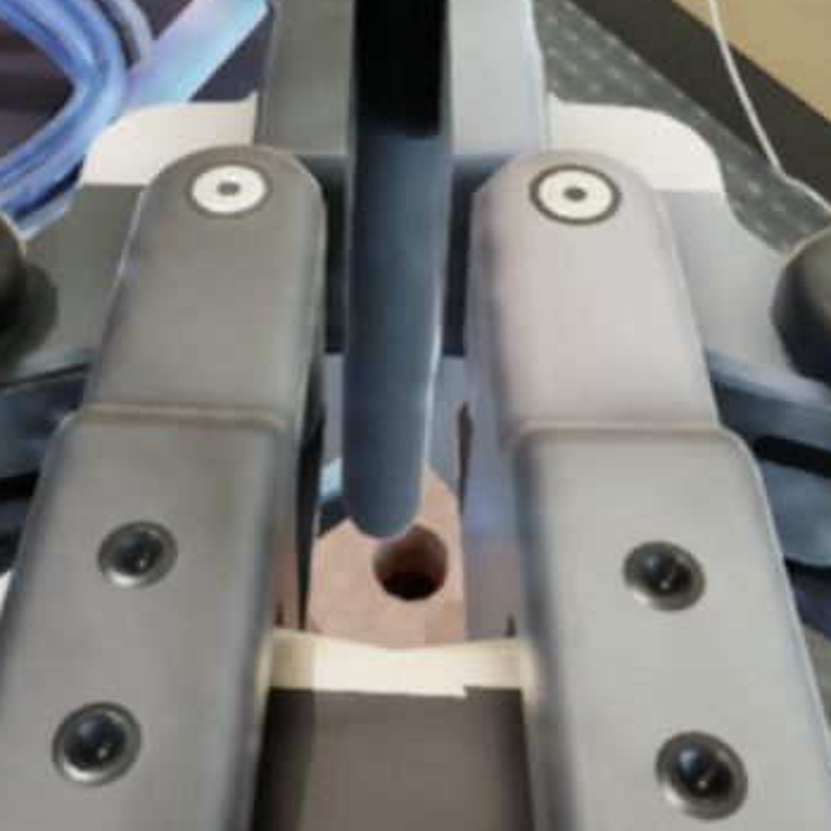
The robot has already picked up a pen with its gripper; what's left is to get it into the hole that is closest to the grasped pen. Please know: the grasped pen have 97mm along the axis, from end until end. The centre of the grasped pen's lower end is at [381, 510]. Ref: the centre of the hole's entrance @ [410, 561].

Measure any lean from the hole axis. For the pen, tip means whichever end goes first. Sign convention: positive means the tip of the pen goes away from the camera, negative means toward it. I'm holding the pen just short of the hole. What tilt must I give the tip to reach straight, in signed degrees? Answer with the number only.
16

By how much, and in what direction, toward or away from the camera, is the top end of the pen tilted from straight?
16° away from the camera

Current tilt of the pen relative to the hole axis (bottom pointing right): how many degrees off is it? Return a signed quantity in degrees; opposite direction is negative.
-1

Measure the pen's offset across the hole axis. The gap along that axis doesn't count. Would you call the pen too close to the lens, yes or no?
Yes

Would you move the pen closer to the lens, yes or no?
No
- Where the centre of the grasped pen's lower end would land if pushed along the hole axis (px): [382, 575]

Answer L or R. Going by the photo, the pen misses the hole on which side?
L
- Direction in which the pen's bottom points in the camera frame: [0.00, 0.74, 0.68]
